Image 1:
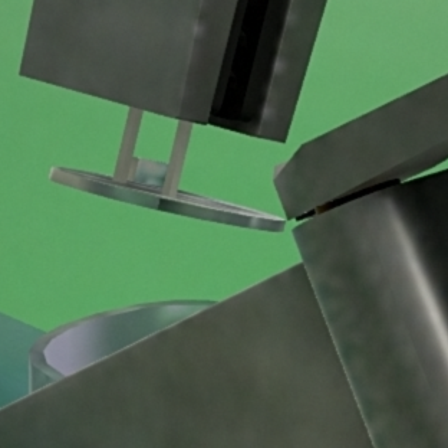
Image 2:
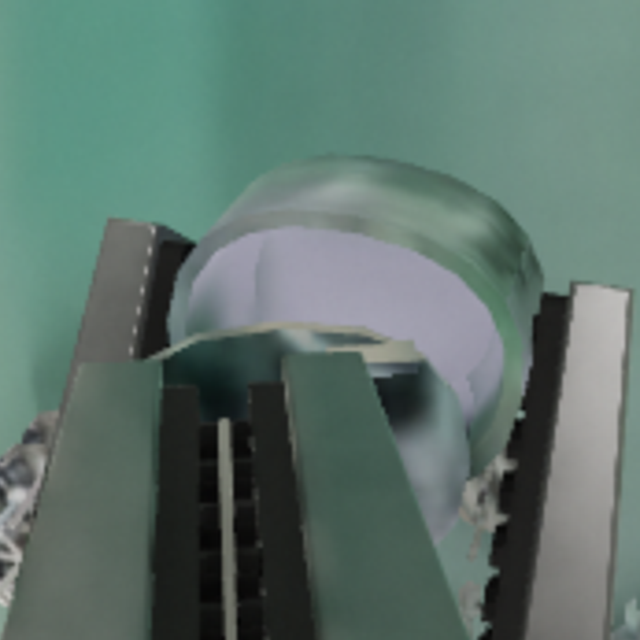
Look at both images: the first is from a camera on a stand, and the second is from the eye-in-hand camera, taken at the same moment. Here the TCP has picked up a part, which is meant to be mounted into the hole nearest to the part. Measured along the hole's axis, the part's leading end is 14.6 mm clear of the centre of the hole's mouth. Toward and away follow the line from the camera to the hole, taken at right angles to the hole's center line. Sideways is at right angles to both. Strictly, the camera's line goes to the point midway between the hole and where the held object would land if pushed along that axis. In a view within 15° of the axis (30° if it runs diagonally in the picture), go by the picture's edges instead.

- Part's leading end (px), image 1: (166, 205)
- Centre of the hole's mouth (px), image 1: (166, 347)
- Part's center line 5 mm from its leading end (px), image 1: (178, 154)
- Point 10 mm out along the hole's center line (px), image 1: (167, 250)
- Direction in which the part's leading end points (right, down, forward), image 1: [-0.23, 0.97, 0.01]
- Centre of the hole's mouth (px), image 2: (339, 358)
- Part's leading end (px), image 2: (282, 462)
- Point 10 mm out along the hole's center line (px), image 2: (302, 427)
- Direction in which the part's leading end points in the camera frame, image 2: [-0.07, -0.35, 0.94]
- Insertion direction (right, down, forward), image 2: [0.28, -0.37, 0.89]
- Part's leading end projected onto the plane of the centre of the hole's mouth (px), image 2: (338, 357)
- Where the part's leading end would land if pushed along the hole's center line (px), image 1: (165, 347)

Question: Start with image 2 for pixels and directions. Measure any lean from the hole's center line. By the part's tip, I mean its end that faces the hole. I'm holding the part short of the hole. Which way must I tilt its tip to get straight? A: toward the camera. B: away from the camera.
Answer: A

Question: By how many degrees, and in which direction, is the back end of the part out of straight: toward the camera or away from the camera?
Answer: 10°, toward the camera

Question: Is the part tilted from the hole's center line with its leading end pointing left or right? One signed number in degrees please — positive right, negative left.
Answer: -17

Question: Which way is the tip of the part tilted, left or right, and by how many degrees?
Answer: Left, 17 degrees

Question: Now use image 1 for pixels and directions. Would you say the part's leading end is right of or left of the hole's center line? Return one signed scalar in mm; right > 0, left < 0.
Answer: 0

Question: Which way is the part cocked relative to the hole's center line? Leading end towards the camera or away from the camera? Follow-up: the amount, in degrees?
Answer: Towards, 15°
